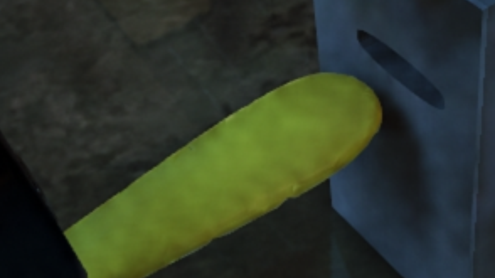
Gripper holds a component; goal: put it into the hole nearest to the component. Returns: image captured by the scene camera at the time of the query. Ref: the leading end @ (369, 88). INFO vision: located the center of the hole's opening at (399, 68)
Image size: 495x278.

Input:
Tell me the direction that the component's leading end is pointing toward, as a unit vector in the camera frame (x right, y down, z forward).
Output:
[0.83, -0.53, 0.19]

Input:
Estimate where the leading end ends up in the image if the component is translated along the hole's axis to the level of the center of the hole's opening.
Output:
(379, 83)

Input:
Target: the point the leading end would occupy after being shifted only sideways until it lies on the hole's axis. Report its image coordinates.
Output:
(389, 74)

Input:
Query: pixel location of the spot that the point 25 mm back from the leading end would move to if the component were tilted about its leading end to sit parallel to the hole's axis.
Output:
(250, 154)

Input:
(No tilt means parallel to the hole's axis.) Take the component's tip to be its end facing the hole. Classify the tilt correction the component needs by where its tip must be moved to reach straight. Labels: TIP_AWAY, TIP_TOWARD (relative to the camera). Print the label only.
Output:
TIP_AWAY

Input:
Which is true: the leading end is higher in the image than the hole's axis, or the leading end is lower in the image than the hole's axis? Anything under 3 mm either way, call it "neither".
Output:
neither

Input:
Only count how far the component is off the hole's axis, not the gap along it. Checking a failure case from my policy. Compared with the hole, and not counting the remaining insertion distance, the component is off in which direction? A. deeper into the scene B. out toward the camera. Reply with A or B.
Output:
A

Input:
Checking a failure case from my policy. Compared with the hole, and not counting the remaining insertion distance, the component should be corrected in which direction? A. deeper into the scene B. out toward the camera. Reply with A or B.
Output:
B
